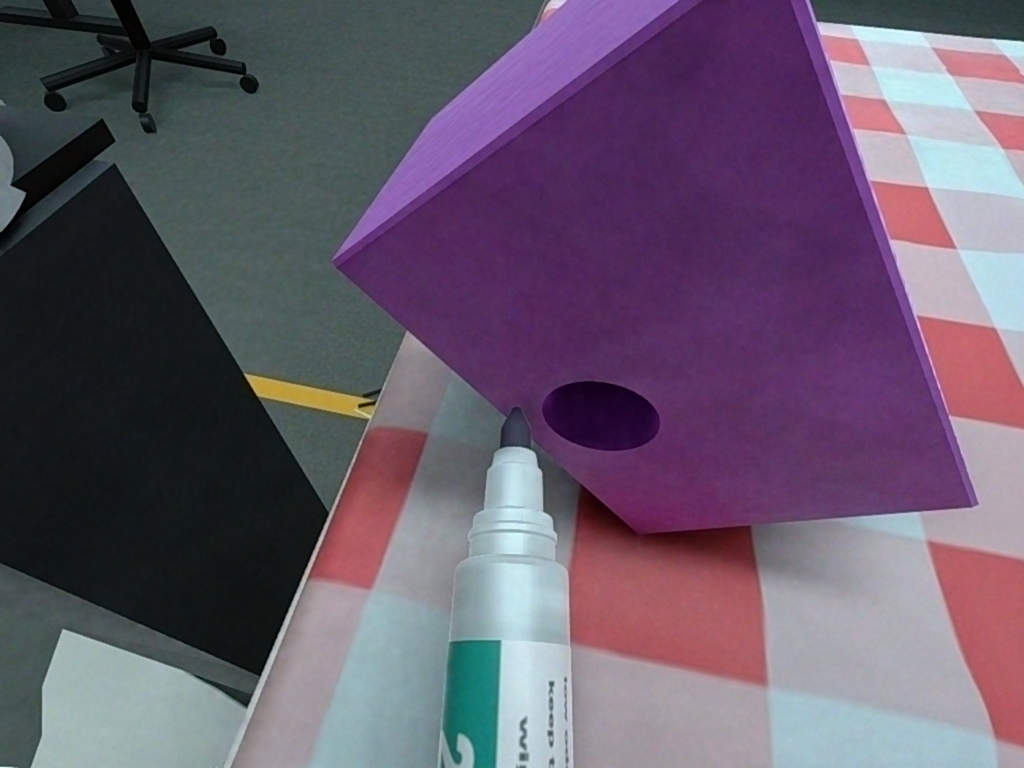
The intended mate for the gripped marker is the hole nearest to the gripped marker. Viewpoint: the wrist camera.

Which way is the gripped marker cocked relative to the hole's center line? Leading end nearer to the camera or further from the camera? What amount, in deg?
Nearer, 6.3°

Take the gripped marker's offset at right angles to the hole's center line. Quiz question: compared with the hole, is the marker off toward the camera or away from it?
Toward it

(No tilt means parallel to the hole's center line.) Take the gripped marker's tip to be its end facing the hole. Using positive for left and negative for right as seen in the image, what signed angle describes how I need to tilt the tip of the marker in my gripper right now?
-12.0°

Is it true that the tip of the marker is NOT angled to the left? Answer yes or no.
no
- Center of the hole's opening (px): (599, 418)
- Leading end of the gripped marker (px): (516, 407)
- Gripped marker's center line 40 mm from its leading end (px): (508, 678)
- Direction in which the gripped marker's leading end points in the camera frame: [0.03, -0.86, 0.51]
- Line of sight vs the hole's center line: 55.1°
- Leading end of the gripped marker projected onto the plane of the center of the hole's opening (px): (520, 394)
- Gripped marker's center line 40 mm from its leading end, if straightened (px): (442, 665)
